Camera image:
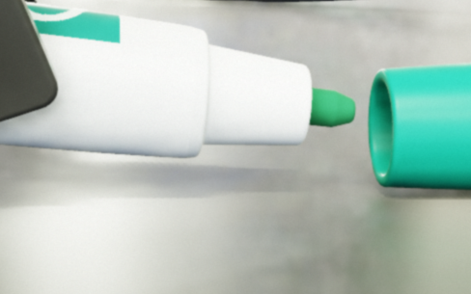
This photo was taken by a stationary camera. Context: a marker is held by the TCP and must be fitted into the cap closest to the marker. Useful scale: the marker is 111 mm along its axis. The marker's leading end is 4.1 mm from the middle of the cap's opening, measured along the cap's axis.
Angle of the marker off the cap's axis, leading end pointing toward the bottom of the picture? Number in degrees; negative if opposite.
4.8

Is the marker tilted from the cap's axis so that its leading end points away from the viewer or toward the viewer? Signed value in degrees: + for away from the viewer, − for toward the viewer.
1.2
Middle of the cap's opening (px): [380, 128]
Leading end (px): [353, 110]
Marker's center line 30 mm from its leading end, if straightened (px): [126, 105]
